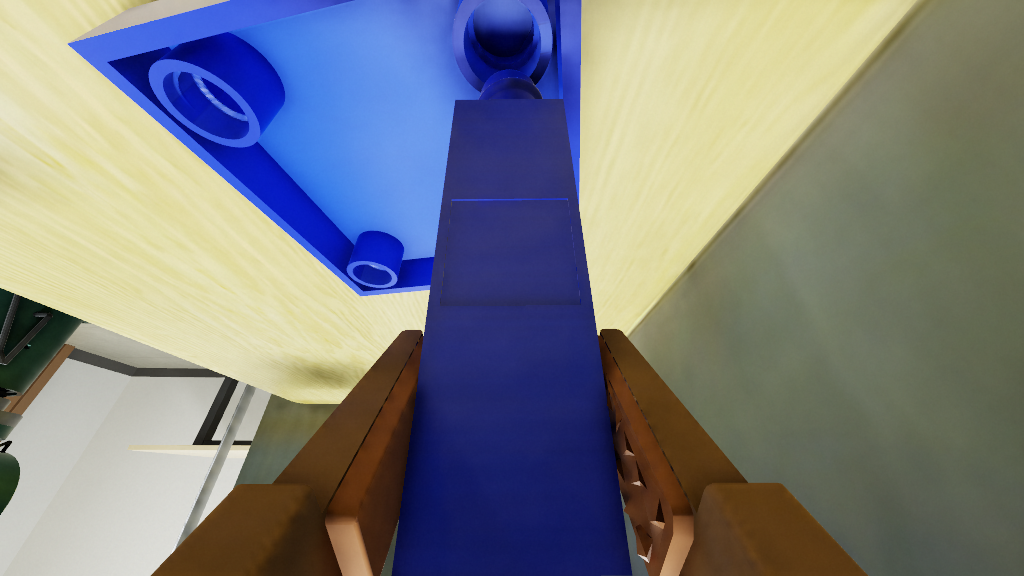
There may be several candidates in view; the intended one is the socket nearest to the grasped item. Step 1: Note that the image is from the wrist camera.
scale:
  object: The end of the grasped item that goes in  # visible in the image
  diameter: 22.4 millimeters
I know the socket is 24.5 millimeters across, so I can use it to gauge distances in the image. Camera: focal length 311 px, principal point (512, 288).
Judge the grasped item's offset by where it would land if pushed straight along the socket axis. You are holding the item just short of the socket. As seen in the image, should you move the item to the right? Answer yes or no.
No
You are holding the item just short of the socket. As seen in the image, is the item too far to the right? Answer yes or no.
Yes
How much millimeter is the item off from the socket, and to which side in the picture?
2.7 mm to the right
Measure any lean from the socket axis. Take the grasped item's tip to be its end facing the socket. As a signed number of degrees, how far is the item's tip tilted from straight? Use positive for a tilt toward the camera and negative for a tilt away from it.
+4°
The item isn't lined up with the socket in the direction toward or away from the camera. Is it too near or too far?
Too far
